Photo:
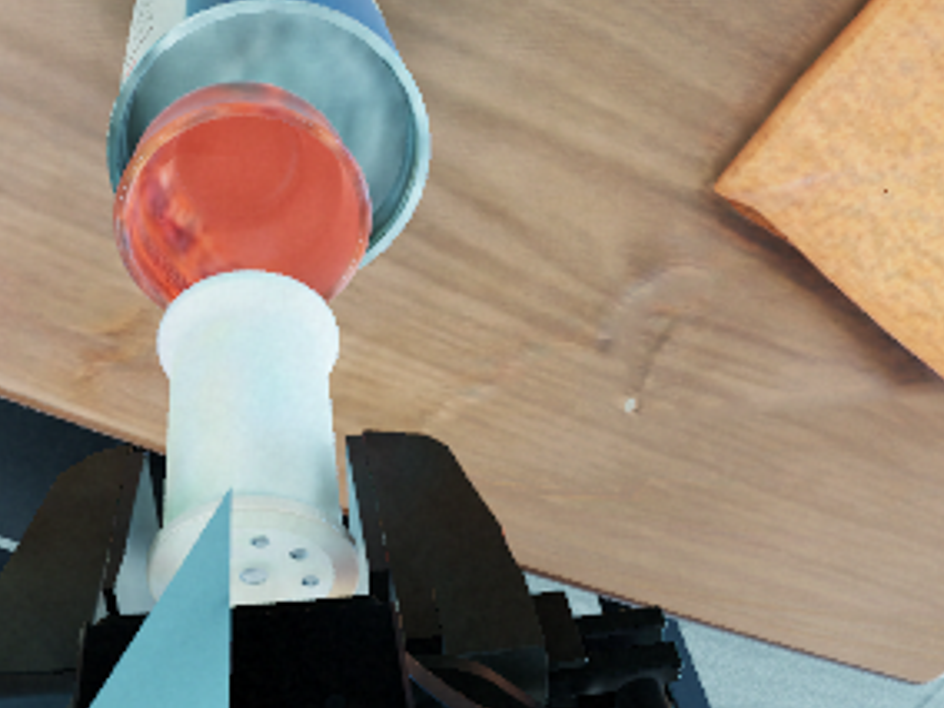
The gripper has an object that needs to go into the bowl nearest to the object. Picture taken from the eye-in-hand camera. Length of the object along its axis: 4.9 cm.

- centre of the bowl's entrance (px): (242, 225)
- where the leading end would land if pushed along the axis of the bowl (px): (243, 253)
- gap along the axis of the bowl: 29.7 mm
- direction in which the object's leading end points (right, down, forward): [-0.02, -0.63, 0.78]
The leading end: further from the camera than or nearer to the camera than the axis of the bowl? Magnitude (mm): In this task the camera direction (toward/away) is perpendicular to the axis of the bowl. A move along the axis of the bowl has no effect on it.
further, 5.7 mm
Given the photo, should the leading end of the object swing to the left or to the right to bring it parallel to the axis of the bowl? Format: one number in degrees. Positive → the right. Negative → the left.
-1
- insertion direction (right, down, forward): [-0.04, -0.51, 0.86]
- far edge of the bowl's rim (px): (248, 325)
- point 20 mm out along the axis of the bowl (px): (246, 280)
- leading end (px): (248, 340)
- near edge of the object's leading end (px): (243, 269)
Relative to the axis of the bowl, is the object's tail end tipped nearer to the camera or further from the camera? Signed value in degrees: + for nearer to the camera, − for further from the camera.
-8
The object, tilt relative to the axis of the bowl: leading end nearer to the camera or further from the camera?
nearer
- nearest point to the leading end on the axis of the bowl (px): (247, 310)
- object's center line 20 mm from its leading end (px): (250, 427)
